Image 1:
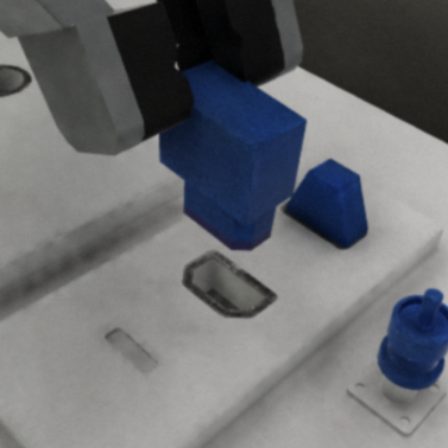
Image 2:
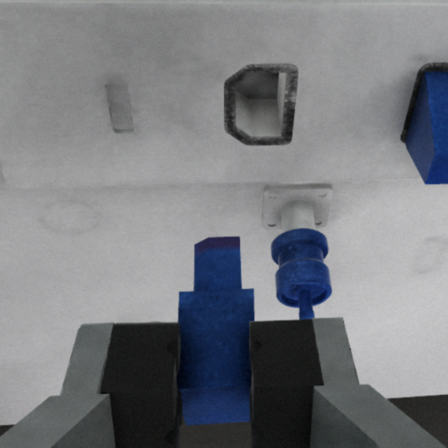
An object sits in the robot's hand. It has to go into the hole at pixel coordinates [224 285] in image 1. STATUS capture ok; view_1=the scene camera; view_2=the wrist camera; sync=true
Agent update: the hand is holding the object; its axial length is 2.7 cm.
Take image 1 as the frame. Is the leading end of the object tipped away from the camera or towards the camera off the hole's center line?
Away

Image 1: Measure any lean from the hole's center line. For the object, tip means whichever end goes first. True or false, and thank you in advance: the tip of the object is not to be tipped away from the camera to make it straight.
True

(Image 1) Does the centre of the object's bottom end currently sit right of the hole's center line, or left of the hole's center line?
Left

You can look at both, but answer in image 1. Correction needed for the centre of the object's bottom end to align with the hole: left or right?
Right

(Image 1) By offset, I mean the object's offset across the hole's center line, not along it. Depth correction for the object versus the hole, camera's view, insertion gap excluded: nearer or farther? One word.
farther

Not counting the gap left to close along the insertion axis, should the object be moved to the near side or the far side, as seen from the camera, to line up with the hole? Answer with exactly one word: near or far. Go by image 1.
far

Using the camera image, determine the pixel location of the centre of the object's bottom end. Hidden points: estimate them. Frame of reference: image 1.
(222, 221)

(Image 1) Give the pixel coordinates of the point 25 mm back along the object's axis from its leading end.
(233, 111)

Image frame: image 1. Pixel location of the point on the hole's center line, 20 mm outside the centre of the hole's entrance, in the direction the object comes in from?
(226, 222)

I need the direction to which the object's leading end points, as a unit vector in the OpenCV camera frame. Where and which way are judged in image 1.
[-0.17, 0.64, 0.75]

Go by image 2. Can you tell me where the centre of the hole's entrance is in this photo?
(260, 107)

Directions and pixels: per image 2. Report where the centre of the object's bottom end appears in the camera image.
(218, 259)

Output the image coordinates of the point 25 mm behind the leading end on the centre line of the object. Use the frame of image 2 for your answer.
(221, 392)

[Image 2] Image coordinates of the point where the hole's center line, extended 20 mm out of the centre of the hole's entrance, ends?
(266, 184)

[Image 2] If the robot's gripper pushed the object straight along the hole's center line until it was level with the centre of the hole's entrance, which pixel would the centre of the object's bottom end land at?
(214, 135)

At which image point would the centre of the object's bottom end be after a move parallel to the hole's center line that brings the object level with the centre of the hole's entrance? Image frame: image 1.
(219, 325)
